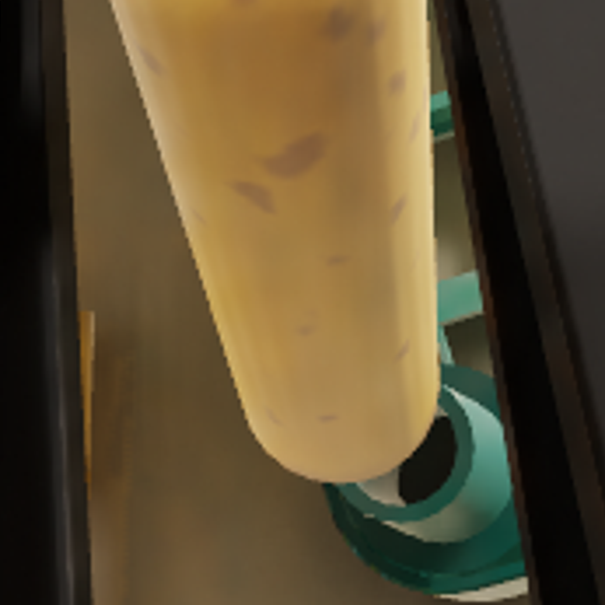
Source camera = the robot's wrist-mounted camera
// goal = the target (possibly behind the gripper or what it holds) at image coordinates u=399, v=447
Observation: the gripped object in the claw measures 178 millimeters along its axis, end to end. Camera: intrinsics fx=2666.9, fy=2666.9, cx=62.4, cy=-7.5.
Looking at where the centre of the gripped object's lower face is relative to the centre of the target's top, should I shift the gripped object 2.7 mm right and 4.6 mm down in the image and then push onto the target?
Not yet. Swing the gripped object's tail end 11° left and 6° down in the image, pivoting on its leading end. Then make that move, and push it straight on.

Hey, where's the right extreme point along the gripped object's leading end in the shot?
(439, 386)

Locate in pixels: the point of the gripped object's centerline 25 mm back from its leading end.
(328, 320)

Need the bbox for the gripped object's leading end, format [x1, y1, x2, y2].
[241, 290, 439, 483]

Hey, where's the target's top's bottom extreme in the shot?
(402, 524)

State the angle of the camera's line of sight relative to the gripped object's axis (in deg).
14

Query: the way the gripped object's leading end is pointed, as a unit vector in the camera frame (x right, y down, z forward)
[0.14, 0.37, 0.92]

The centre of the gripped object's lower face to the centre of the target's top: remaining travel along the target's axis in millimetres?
Can't tell exactly from nearly end-on: roughly 0 to 29 mm. A look from the side would help.

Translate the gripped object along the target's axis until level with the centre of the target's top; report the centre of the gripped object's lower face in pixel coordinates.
(373, 403)

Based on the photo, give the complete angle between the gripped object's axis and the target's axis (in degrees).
13
